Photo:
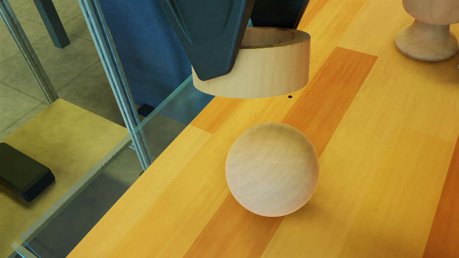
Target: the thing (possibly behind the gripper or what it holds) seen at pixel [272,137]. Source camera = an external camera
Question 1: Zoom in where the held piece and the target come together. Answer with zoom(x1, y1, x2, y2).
zoom(190, 10, 380, 200)
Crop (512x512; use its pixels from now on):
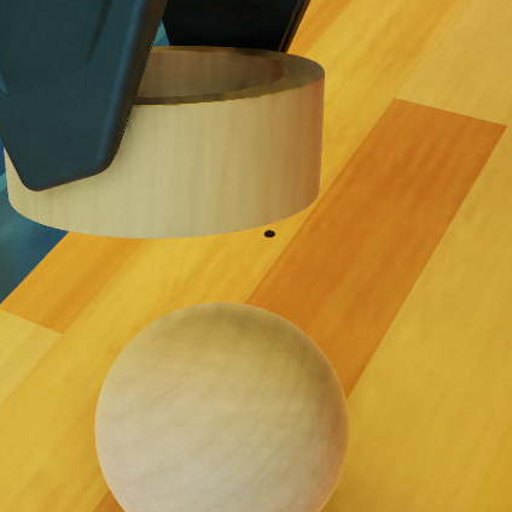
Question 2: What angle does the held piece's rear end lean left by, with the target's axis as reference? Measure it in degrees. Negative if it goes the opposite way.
-1
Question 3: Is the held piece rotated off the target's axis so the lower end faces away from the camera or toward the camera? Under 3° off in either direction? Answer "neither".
toward
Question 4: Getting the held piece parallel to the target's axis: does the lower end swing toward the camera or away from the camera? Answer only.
away
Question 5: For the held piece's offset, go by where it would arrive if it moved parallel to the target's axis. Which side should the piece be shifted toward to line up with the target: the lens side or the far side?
the lens side
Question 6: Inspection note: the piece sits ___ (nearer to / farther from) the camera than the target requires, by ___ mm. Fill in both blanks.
Farther from, 4 mm
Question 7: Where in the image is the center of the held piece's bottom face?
[162, 188]
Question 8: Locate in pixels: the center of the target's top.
[221, 342]
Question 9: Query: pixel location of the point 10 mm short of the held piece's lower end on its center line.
[161, 113]
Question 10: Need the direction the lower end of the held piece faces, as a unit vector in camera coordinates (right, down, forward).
[0.04, 0.91, 0.40]
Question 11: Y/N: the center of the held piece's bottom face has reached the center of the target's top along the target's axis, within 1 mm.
no
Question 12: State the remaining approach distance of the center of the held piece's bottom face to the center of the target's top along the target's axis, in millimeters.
26 mm
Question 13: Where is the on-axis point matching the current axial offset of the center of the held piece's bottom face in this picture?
[221, 205]
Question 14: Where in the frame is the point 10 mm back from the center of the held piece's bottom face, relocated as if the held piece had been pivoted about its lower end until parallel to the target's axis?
[159, 125]
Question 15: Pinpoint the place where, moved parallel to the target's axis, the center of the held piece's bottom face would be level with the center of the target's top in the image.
[169, 323]
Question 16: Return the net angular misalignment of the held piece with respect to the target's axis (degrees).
22°
